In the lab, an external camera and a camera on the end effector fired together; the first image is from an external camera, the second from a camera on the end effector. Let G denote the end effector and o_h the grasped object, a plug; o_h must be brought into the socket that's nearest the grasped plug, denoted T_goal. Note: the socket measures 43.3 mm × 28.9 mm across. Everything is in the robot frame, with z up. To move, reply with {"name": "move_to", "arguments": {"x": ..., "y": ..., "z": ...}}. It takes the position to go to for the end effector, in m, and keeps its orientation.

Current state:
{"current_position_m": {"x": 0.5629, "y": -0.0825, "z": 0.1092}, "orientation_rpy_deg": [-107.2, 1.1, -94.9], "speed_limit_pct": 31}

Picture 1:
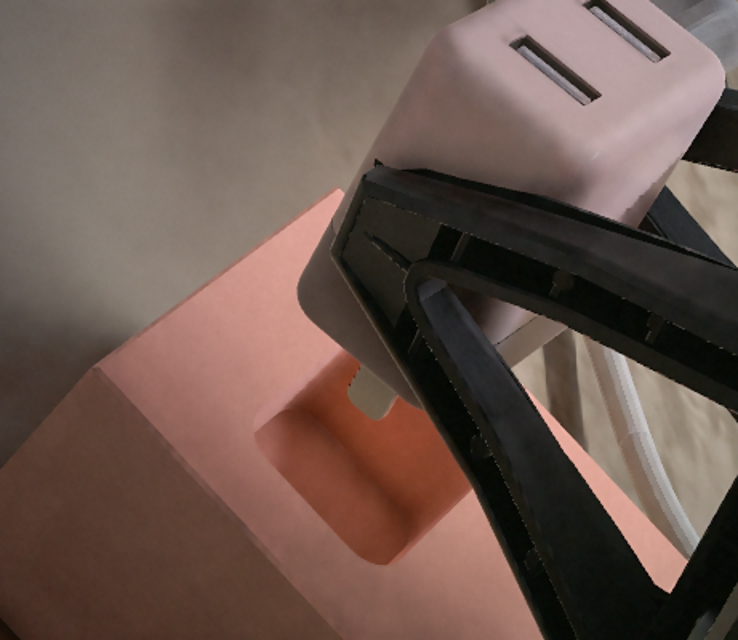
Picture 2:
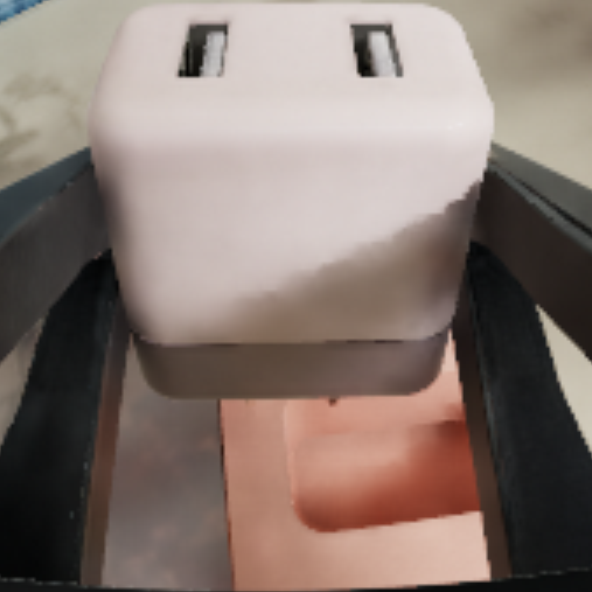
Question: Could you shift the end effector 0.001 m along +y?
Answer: {"name": "move_to", "arguments": {"x": 0.5629, "y": -0.0815, "z": 0.1092}}
